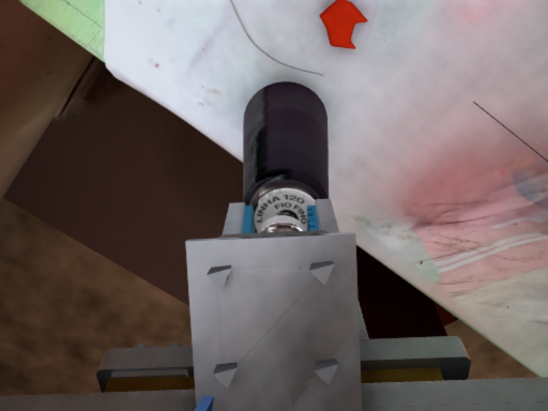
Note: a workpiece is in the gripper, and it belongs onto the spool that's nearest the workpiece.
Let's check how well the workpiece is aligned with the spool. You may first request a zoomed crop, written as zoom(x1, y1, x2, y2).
zoom(210, 140, 350, 280)
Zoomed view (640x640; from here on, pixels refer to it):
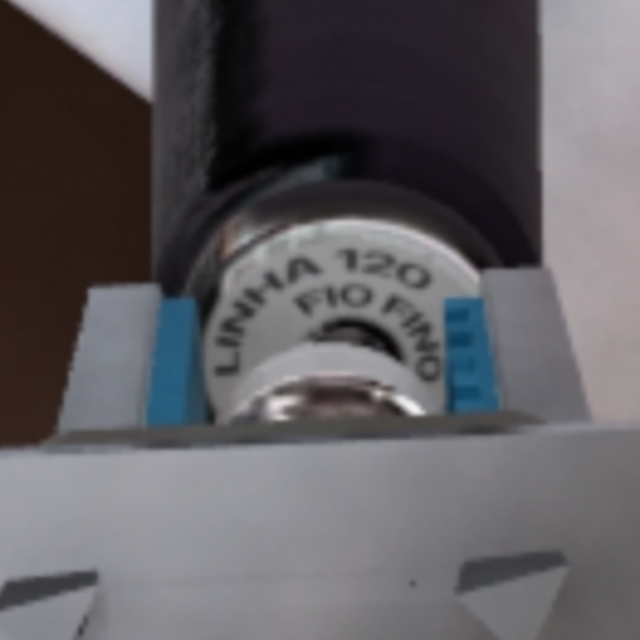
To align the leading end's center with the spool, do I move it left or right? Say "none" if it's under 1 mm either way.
right
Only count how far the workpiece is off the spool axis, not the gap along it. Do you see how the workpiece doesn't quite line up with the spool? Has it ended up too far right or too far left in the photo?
It's ended up too far left.
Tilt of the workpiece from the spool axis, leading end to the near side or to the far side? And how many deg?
far side, 13.5 degrees
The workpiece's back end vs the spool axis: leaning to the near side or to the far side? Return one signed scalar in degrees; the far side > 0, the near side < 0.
-13.5
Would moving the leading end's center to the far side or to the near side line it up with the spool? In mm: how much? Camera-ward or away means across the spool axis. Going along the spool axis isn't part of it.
near side, 0.4 mm
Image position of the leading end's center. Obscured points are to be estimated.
[331, 453]
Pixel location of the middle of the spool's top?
[347, 365]
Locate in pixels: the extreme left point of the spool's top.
[174, 367]
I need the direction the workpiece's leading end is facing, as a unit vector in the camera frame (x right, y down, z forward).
[0.02, -0.32, 0.95]
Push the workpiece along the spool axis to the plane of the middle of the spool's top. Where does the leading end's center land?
[330, 369]
